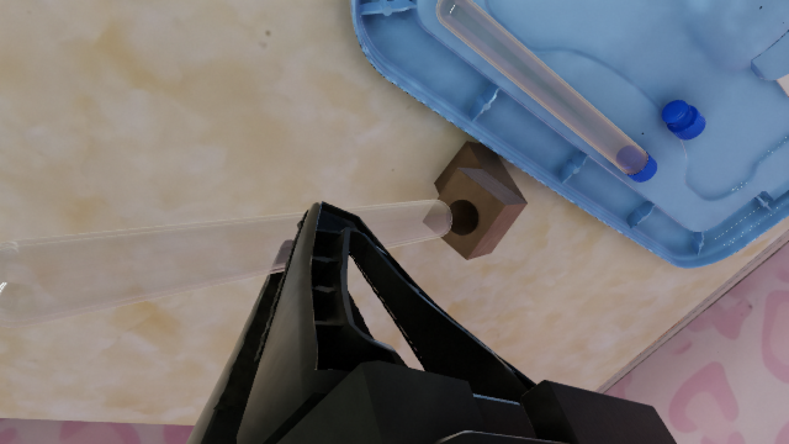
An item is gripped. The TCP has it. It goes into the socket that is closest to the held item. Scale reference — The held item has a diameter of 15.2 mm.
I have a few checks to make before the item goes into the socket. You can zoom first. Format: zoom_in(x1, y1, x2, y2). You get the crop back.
zoom_in(330, 120, 500, 290)
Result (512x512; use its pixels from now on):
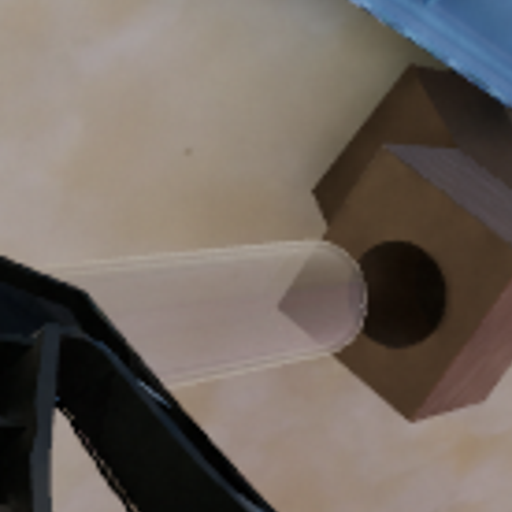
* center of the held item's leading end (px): (315, 297)
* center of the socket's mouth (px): (396, 294)
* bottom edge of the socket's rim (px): (402, 348)
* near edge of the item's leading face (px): (367, 291)
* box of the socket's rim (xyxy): [347, 240, 446, 348]
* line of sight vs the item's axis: 28°
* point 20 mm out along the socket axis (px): (333, 302)
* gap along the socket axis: 28 mm
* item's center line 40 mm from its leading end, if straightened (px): (144, 317)
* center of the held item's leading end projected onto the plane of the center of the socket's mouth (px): (405, 287)
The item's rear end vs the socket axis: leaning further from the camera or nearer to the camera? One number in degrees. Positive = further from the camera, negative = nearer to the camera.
0
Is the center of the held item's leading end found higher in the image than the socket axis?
yes
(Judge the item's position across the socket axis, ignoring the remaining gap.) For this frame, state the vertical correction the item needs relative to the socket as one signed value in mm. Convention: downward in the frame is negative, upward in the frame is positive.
-1 mm
